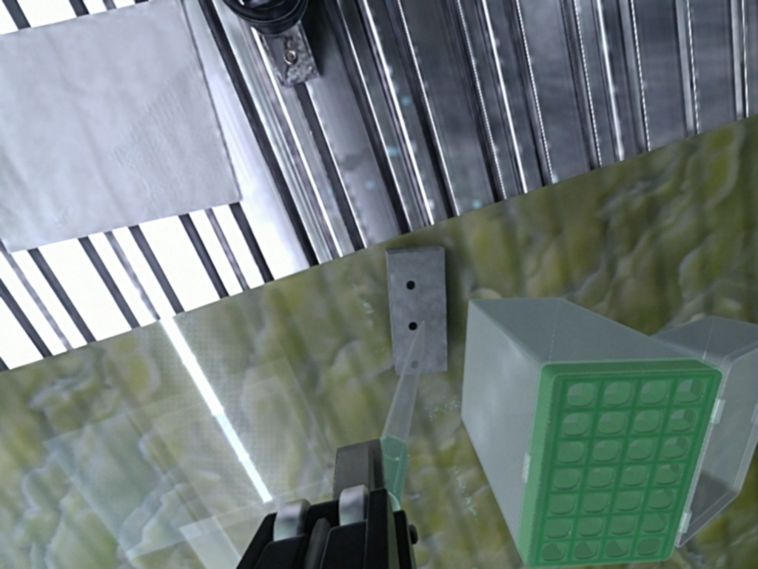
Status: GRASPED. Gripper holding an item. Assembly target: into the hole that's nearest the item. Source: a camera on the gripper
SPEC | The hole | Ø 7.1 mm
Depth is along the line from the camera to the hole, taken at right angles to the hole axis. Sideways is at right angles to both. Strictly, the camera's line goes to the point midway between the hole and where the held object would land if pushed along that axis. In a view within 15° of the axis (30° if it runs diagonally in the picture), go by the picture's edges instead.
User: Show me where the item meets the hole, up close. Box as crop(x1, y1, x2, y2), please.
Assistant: crop(380, 260, 480, 360)
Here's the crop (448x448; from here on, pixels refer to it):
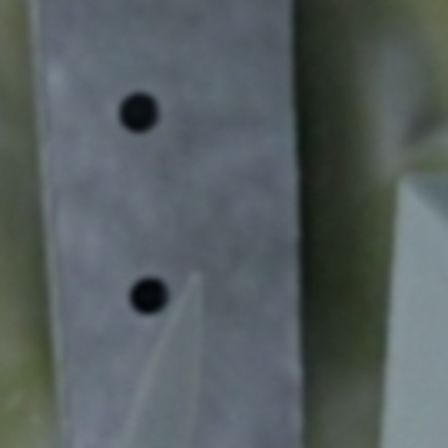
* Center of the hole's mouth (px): x=149, y=296
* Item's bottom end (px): x=196, y=277
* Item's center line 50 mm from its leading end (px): x=159, y=422
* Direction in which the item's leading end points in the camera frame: [0.23, -0.30, 0.93]
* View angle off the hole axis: 23.5 degrees
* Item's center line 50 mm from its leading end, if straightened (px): x=262, y=406
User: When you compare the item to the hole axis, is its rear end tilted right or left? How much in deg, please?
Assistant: Left, 16.3 degrees
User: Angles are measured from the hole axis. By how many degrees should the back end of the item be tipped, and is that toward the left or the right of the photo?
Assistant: 16.3°, toward the right.
